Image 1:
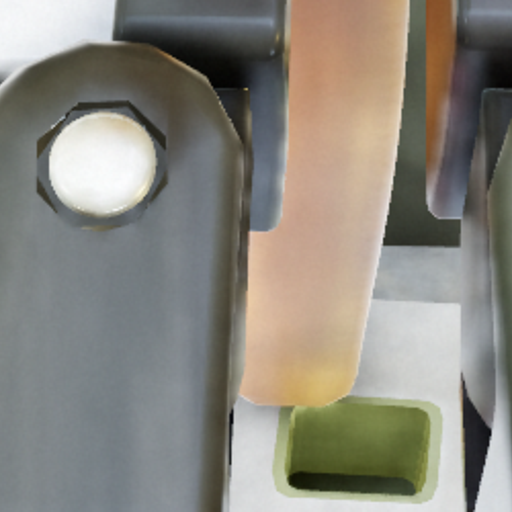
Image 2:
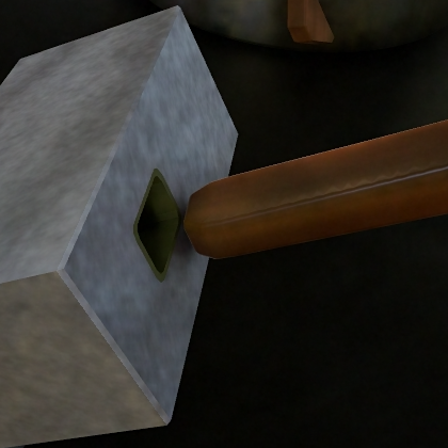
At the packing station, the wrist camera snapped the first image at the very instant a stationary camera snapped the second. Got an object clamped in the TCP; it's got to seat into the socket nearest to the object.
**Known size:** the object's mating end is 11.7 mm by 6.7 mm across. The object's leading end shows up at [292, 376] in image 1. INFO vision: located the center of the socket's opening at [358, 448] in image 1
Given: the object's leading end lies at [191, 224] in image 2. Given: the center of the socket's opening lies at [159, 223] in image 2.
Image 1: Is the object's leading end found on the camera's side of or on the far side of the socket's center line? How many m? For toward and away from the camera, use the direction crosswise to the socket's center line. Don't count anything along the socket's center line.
0.0052 m to the far side
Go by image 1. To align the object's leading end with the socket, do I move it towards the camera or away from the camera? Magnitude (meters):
0.0052 m towards
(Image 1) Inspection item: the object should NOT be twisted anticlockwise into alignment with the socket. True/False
True
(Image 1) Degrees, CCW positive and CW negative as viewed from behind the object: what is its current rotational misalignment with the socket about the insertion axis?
1.5°
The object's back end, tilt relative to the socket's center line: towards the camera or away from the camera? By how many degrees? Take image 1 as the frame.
0.8 degrees away
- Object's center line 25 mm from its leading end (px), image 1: [303, 262]
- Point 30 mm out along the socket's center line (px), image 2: [379, 171]
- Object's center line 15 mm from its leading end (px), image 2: [290, 202]
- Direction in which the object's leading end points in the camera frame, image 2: [-0.93, 0.20, 0.31]
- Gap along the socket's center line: 0.0011 m
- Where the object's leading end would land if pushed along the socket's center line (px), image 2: [185, 226]
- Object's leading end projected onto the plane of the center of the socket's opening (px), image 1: [292, 381]
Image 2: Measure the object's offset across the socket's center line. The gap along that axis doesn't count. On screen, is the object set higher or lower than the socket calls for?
lower
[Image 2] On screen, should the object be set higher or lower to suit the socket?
higher
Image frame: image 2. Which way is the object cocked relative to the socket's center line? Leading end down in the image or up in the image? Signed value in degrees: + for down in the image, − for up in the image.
-0.6
